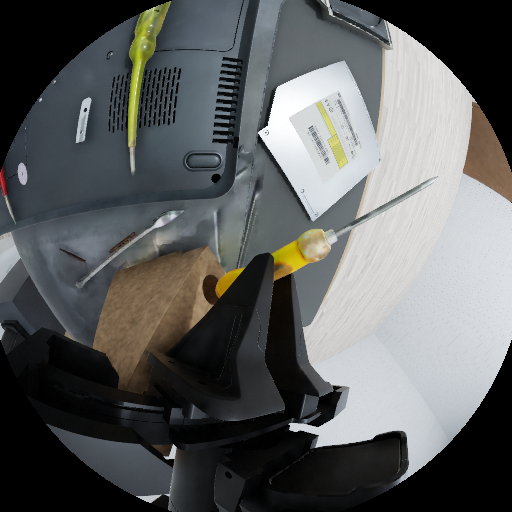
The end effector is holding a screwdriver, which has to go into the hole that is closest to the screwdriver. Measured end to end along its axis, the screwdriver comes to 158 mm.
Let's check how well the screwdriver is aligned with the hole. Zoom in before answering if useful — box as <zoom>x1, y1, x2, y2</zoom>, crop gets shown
<zoom>150, 170, 330, 350</zoom>
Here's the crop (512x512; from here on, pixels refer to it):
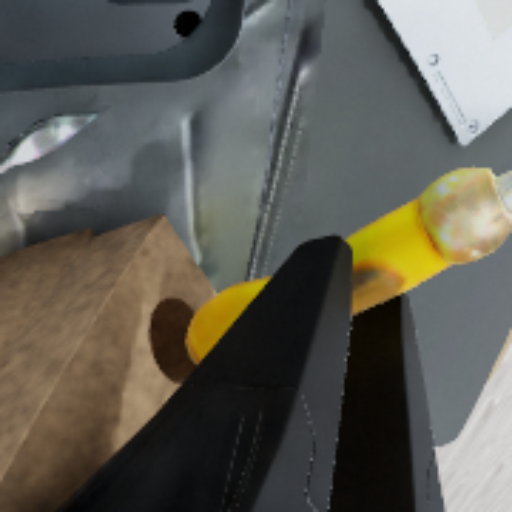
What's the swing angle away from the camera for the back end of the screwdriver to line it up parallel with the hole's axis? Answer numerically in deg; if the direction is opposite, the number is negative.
7
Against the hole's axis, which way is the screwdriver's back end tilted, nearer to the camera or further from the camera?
nearer
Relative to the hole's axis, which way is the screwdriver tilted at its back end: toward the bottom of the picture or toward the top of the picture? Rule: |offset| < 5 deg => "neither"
up
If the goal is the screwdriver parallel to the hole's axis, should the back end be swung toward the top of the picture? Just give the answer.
no
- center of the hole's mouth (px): (179, 340)
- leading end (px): (203, 349)
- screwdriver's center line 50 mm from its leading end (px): (367, 267)
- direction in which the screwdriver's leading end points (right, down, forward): [-0.77, 0.44, 0.47]
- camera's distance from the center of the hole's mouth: 13.9 cm
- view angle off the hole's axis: 51 deg
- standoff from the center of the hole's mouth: 0.0069 m
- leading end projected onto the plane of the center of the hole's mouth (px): (182, 352)
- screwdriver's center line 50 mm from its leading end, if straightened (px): (393, 318)
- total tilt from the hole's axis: 15 deg
